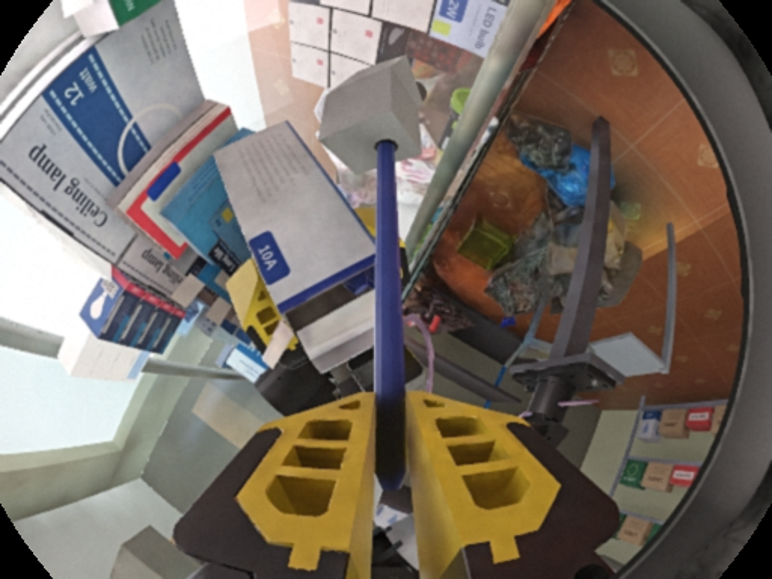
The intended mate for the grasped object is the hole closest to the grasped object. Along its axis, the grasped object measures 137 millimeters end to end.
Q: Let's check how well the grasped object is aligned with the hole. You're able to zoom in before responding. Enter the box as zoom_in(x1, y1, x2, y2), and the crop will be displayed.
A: zoom_in(290, 80, 450, 240)
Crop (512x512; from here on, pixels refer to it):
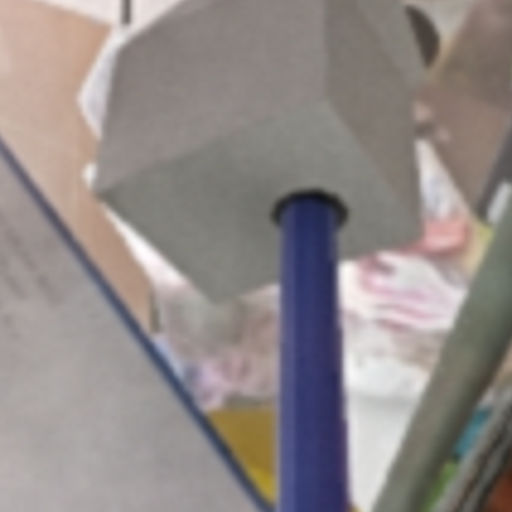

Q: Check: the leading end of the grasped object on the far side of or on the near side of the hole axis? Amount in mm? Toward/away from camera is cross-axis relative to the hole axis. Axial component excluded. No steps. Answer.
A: 0.3 mm to the near side

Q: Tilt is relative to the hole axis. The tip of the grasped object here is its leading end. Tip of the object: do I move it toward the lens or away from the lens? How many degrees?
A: Toward the lens, 6°

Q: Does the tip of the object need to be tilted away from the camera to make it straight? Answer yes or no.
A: no

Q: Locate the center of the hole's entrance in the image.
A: (310, 214)

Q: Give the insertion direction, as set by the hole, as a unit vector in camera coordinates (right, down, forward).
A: [0.01, -0.97, 0.26]

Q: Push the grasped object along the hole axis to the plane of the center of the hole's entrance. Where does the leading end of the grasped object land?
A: (308, 213)

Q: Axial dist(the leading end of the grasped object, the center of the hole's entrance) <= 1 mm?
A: Yes

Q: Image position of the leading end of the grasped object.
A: (308, 217)

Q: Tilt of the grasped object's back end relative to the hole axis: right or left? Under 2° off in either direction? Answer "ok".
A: ok

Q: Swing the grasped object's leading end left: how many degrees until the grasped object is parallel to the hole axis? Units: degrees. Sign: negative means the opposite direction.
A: -1

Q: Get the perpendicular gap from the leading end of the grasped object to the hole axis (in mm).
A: 0.4
